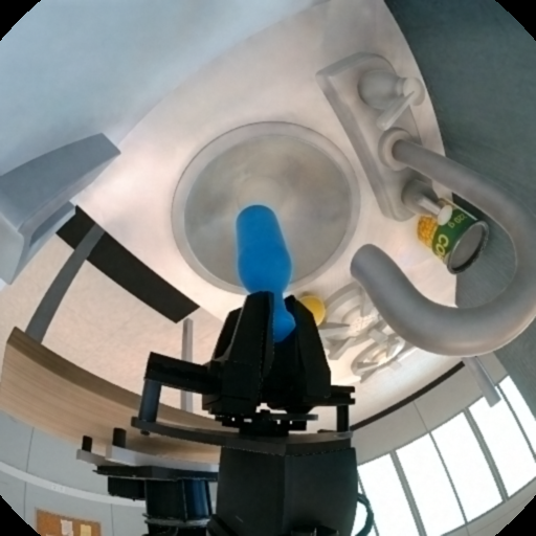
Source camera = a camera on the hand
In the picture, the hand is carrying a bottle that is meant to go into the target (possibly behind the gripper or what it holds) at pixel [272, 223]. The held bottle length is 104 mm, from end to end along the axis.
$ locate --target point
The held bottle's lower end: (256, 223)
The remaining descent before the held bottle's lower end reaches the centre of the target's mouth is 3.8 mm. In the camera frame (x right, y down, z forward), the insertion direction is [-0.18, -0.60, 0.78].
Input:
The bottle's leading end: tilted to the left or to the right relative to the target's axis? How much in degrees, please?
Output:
Right, 3°

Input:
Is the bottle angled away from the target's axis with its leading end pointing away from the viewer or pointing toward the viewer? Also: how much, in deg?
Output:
Away, 2°

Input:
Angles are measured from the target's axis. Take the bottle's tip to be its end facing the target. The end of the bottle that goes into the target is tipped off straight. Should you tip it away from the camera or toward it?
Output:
toward

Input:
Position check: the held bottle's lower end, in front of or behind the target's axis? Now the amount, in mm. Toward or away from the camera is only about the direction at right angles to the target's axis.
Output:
In front, 7.5 mm

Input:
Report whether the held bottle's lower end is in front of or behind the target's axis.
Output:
In front
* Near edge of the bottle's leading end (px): (249, 205)
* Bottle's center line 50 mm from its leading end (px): (263, 260)
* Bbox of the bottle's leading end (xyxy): [235, 204, 277, 241]
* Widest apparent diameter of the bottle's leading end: 42 px
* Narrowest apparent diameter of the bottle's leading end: 37 px
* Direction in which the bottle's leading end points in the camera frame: [-0.12, -0.59, 0.80]
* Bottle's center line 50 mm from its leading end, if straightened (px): (268, 261)
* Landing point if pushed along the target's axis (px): (255, 221)
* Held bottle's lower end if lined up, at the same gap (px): (273, 226)
